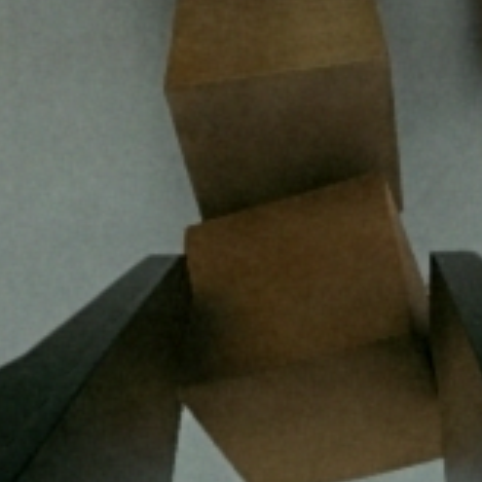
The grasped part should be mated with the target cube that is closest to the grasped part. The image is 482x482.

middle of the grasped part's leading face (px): [313, 266]
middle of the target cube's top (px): [291, 157]
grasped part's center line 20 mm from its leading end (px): [322, 368]
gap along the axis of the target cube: 3.0 mm
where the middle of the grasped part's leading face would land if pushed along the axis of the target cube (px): [312, 251]
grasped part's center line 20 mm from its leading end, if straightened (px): [320, 374]

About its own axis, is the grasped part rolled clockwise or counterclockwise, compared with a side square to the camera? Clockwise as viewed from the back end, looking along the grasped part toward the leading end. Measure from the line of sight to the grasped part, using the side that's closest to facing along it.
counterclockwise

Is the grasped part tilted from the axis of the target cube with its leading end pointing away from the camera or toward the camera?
away

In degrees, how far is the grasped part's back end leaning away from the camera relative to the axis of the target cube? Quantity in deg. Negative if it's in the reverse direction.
-4.2

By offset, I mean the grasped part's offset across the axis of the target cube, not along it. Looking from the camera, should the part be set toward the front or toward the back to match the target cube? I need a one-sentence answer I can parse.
It should be set toward the front.

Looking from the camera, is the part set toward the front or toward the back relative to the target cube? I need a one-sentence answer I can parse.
It is set toward the back.

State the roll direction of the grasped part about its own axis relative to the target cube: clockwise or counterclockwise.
counterclockwise
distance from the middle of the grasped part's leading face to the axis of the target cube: 19.9 mm
